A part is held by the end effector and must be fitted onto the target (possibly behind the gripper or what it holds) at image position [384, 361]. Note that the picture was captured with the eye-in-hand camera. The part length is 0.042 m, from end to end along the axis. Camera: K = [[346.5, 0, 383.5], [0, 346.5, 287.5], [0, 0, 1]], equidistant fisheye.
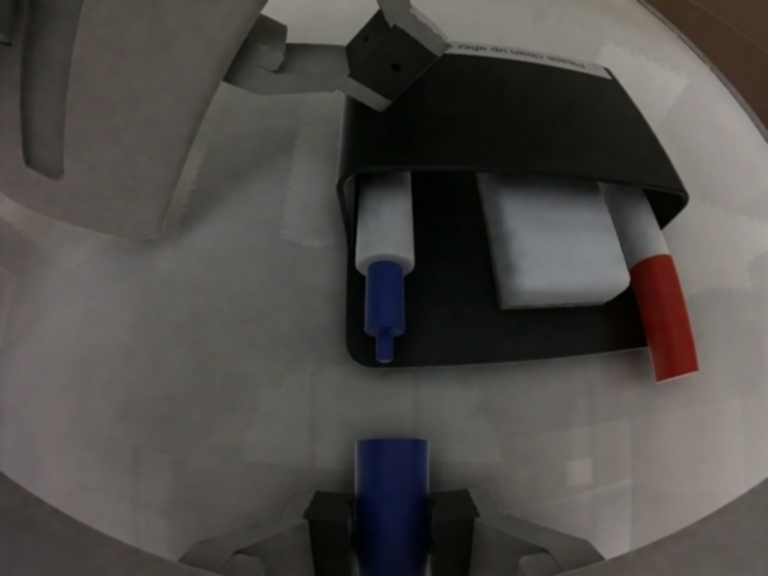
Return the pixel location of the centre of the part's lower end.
(391, 442)
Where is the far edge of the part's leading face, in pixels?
(391, 445)
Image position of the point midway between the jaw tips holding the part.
(392, 512)
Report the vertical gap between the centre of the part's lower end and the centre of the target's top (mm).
21.8
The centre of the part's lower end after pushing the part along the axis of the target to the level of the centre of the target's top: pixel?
(390, 361)
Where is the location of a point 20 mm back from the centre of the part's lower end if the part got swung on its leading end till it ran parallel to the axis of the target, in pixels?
(392, 515)
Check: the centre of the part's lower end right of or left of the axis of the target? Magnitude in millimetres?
1.7 mm right
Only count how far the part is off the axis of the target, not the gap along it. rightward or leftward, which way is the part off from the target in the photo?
rightward
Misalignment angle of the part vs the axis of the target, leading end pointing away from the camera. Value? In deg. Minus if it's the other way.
8
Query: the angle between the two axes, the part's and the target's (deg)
8
